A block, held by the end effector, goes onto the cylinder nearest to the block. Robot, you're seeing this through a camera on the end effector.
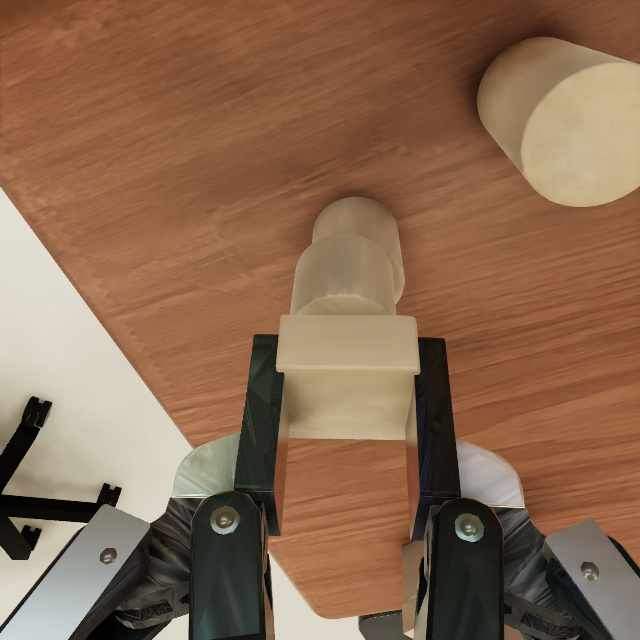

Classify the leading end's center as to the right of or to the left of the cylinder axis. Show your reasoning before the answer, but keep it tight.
Leading end at (348,354), cylinder at (341,338)
Gap along the axis ≈ 15.3 mm
Pushed straight on, it lands at (348,314)
Its miss has a component of 6.8 px right
Scale that way ≈ 3.91 px/mm
Offset = 6.8 / 3.91 = 1.7 mm
So: right
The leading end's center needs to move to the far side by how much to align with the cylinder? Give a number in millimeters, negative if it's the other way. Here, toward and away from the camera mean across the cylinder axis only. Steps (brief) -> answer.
Leading end at (348,354), cylinder at (341,338)
Gap along the axis ≈ 15.3 mm
Pushed straight on, it lands at (348,314)
Its miss has a component of 24.8 px to the near side
Scale that way ≈ 3.05 px/mm
Offset = 24.8 / 3.05 = 8.1 mm
So: +8.1
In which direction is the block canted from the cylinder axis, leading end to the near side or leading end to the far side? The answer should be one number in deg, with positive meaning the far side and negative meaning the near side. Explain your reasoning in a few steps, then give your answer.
Leading end at (348,354)
10 mm back along its center line: (348,389)
If it were straight, that would be at (349,383)
The difference has a component of 6.6 px to the far side
At about 3.25 px/mm, that's 6.6 / 3.25 = 2.0 mm
Its rear end leans asin(2.0 / 10) = 12° that way, so its leading end points to the near side
So: -12
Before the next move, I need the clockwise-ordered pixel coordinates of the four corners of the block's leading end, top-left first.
(280,312), (418,313), (408,390), (289,388)
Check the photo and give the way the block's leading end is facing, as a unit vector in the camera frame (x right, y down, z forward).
[0.03, -0.76, 0.65]
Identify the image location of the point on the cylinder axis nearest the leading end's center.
(341,379)
